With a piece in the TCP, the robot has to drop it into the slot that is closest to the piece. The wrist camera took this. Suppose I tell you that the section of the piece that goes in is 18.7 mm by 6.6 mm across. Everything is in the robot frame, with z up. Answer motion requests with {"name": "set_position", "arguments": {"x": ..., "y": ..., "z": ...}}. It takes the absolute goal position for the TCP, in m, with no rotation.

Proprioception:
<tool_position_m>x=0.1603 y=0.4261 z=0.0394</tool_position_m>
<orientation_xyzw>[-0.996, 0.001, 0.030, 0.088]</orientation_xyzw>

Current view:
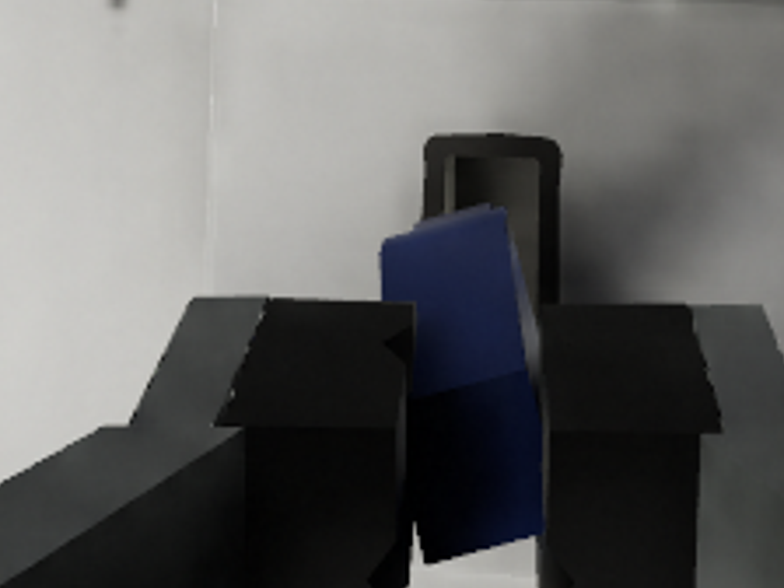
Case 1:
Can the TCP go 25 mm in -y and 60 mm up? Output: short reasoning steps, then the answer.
Now at x=0.1603 y=0.4261 z=0.0394
Move by x=0.0000 y=-0.0250 z=0.0600
x: 0.1603 + 0.0000 = 0.1603
y: 0.4261 - 0.0250 = 0.4011
z: 0.0394 + 0.0600 = 0.0994
Final answer: {"name": "set_position", "arguments": {"x": 0.1603, "y": 0.4011, "z": 0.0994}}
